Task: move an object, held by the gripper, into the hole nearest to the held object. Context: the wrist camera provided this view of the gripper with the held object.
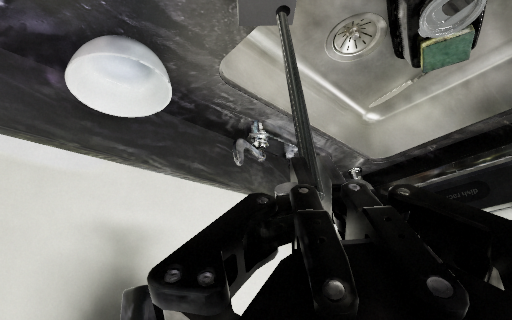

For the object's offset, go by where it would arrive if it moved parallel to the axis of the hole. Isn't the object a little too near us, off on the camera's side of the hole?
No
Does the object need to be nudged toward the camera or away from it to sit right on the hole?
Toward it
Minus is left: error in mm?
-2.3 mm
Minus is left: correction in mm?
2.3 mm
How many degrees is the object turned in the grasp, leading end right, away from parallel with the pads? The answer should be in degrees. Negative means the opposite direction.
+1
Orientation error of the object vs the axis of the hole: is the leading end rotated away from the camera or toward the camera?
Away
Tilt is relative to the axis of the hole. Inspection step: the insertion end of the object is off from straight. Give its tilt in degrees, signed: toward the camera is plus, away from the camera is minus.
-15°
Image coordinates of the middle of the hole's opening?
(283, 11)
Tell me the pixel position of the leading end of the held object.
(281, 17)
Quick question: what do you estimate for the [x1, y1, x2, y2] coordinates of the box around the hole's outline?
[275, 5, 290, 18]
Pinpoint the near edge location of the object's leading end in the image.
(280, 11)
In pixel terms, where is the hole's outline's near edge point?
(281, 5)
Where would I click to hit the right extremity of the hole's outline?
(290, 10)
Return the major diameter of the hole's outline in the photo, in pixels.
15 px
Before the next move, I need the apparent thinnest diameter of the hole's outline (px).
12 px
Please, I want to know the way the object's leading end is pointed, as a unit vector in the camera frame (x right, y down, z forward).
[-0.03, -0.75, 0.66]
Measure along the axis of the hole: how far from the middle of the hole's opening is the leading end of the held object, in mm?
3.9 mm
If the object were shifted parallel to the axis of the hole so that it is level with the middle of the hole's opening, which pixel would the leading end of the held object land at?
(281, 14)
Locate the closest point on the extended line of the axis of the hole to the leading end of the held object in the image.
(283, 14)
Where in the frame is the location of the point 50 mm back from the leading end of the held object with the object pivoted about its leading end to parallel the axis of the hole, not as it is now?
(288, 55)
